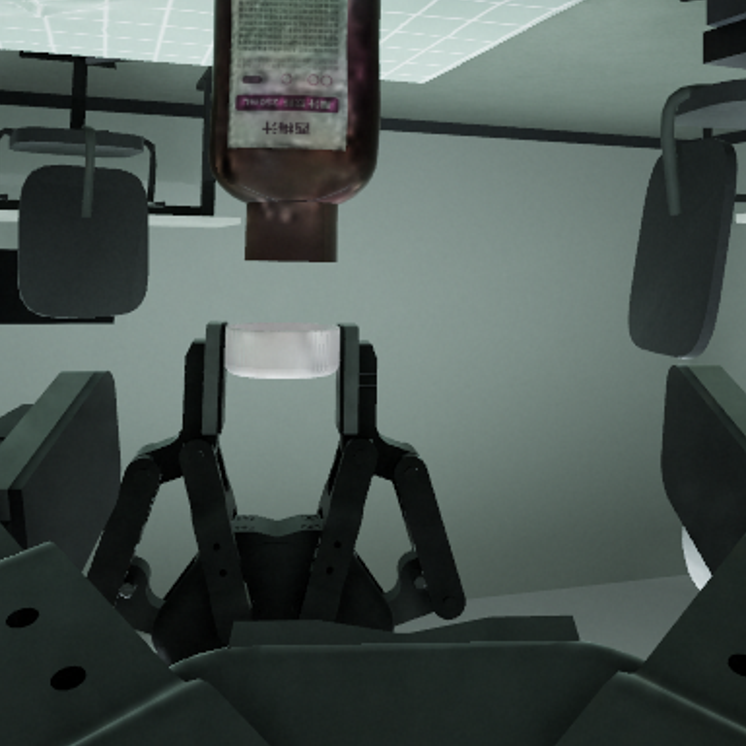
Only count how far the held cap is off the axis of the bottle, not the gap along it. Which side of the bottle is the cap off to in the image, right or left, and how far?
Left, 2.3 mm
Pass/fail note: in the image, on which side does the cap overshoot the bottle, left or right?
Left
